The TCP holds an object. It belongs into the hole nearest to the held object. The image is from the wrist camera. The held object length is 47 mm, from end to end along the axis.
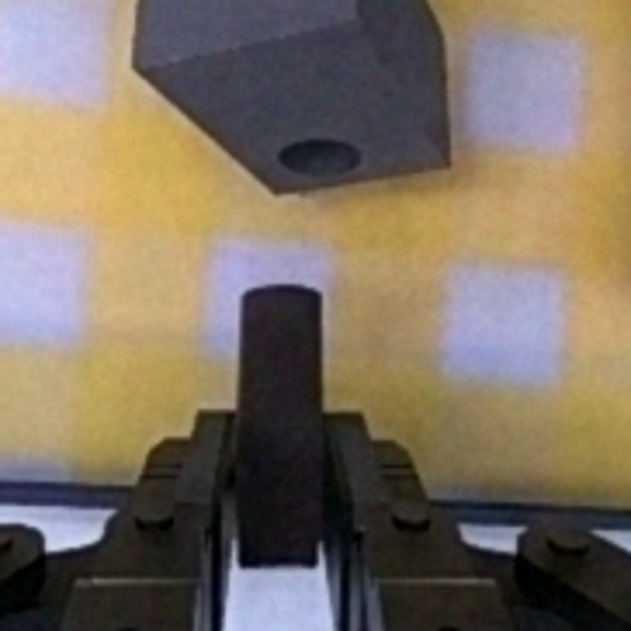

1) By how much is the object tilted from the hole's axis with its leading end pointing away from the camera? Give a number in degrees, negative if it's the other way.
5
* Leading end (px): (281, 296)
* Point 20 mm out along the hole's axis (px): (319, 254)
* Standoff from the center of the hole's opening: 27.9 mm
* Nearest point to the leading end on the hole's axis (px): (318, 294)
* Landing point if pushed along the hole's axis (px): (284, 160)
